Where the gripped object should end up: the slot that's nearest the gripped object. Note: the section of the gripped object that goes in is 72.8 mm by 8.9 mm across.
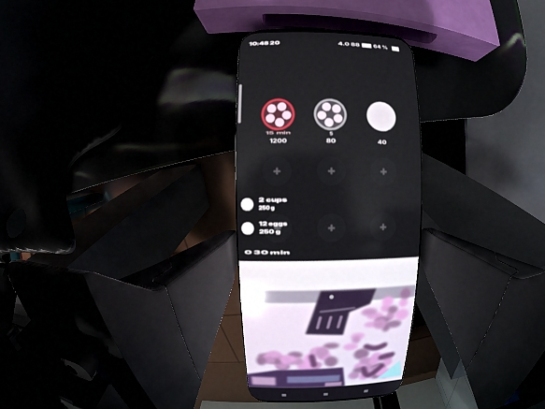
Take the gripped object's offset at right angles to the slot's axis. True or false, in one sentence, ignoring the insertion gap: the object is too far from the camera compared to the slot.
True, it is too far from the camera.
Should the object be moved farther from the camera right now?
No
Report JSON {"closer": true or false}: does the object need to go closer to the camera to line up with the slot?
{"closer": true}
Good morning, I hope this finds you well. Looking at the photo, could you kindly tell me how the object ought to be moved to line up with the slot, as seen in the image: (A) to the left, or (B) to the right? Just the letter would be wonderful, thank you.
B
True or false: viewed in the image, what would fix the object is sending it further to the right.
True
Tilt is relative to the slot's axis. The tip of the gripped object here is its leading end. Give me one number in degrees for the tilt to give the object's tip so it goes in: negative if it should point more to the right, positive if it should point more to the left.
-3°
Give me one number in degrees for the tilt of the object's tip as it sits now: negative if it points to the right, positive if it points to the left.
+3°
